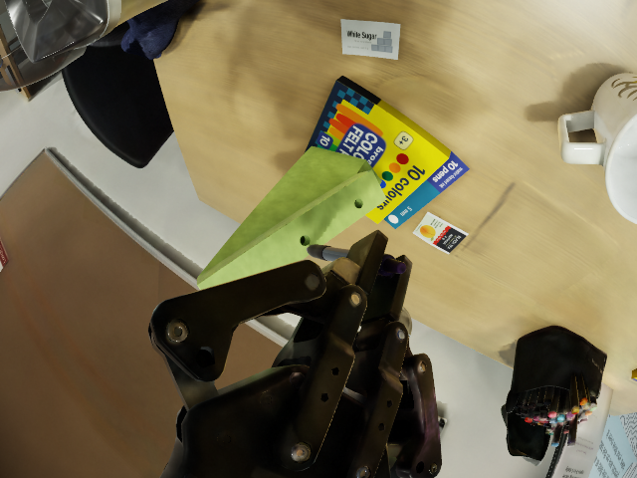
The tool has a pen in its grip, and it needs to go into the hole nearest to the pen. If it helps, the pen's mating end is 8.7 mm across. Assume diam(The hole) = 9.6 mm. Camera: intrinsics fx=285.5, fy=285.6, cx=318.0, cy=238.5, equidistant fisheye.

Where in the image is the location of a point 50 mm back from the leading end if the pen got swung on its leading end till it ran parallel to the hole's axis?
[333, 255]

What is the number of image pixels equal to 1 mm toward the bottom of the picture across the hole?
1.1

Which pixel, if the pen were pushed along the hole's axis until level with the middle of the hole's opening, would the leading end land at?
[307, 249]

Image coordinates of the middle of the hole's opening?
[305, 240]

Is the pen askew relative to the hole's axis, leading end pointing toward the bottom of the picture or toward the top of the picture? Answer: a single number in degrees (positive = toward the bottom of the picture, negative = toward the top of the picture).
1

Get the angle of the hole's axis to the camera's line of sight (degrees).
21°

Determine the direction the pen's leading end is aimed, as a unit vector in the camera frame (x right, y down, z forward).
[-0.31, -0.02, 0.95]

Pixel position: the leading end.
[308, 249]

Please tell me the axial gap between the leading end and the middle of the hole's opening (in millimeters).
2.4 mm

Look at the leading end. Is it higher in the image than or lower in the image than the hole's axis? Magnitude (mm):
lower, 7.2 mm

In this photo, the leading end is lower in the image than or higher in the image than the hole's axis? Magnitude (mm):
lower, 7.2 mm

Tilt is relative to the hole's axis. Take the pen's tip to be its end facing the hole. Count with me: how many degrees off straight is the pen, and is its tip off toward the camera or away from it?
6 degrees, away from the camera.

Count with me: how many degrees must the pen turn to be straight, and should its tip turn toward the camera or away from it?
6 degrees, toward the camera.

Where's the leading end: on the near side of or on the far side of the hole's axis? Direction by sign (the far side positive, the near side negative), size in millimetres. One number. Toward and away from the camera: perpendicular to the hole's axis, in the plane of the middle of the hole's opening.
3.8

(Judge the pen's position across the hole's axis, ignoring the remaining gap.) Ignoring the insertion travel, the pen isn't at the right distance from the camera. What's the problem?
It's too far from the camera.
